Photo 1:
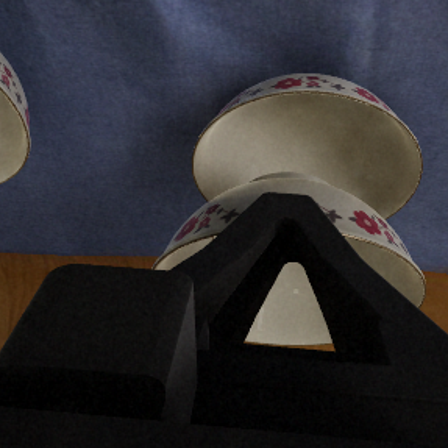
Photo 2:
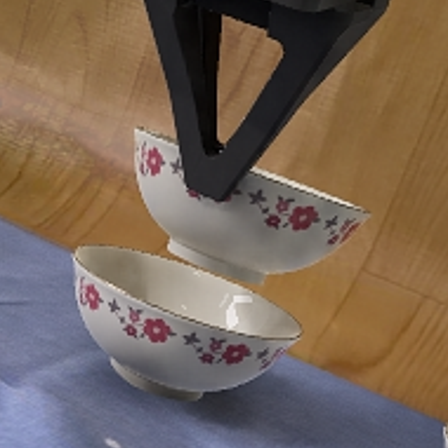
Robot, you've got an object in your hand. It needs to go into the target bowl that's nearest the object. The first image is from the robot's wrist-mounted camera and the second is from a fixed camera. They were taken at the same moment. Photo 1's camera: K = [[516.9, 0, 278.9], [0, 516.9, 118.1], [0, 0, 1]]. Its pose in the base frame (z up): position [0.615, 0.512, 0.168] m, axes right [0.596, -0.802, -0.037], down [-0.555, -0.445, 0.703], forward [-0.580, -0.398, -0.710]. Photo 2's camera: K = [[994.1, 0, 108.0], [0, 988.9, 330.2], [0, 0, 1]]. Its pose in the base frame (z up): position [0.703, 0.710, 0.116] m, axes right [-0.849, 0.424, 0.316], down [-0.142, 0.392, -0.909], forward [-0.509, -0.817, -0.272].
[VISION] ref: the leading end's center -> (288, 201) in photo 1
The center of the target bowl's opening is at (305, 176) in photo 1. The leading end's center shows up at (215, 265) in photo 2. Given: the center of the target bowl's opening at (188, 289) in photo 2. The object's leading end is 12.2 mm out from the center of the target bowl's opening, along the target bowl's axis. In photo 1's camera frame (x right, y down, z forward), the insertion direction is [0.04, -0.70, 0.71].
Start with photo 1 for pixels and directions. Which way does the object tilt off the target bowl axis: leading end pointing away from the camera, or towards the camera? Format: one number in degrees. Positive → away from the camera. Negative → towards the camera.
-3.1

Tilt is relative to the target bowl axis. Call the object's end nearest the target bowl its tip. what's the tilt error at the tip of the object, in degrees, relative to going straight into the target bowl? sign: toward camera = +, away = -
+3.1°

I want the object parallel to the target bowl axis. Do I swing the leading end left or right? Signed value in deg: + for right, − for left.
0.1
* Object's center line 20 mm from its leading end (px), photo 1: (287, 249)
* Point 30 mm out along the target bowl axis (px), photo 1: (305, 242)
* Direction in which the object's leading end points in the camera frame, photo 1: [0.03, -0.74, 0.67]
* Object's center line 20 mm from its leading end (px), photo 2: (234, 215)
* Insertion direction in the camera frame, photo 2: [-0.32, 0.91, 0.27]
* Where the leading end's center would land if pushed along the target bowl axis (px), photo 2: (203, 295)
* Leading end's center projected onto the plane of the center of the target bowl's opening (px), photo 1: (289, 176)

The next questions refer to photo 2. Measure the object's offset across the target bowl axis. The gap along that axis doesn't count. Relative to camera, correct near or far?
Far

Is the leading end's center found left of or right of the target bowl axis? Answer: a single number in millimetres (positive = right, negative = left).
6

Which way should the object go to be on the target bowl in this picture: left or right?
left
